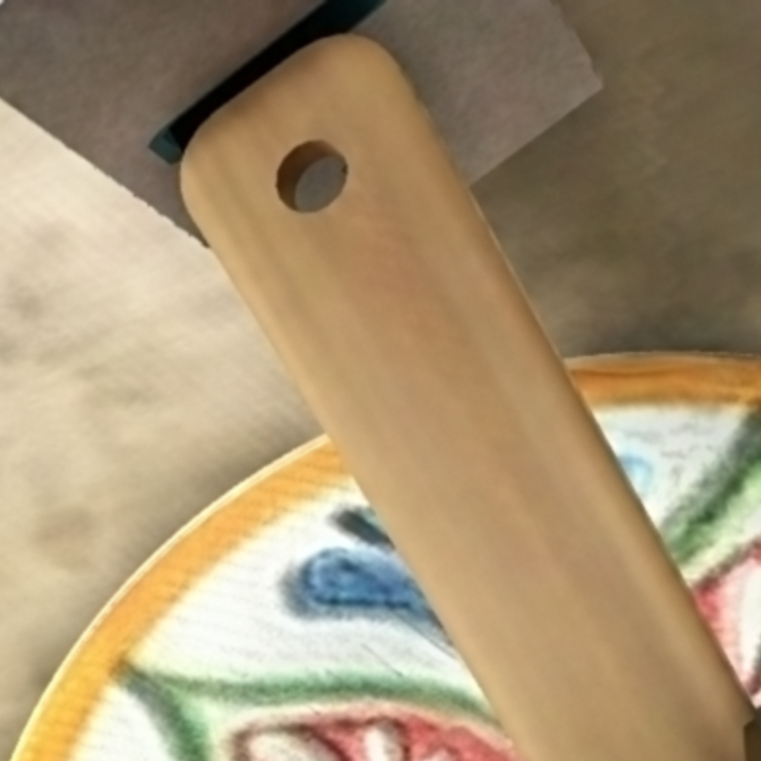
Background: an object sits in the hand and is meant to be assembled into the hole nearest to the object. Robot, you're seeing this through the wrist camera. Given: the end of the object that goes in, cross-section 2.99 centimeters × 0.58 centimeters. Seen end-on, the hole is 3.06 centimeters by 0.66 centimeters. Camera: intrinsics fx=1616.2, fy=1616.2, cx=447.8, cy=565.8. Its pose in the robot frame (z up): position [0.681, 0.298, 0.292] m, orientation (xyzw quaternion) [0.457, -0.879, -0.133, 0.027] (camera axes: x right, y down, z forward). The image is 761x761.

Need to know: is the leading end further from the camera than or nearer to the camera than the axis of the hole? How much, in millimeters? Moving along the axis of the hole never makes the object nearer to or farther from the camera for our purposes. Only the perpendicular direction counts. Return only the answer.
0.0 mm

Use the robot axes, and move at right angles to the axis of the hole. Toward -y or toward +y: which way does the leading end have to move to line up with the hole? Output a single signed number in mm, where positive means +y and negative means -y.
-1.9

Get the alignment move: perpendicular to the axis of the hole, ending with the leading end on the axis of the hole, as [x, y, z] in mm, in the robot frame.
[-0.1, -1.9, -0.3]

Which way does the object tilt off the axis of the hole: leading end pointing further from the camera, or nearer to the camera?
nearer

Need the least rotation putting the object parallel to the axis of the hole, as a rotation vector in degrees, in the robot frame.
[1, 6, 2]

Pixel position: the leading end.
[266, 89]

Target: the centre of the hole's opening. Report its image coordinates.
[272, 67]

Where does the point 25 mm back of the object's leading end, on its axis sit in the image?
[362, 259]

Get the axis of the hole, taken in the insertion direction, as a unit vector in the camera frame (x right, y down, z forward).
[-0.46, -0.82, 0.34]

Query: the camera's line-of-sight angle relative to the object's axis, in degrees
59

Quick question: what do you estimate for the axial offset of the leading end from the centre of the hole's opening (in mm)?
2.1

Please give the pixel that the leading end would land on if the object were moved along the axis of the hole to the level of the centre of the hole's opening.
[258, 76]
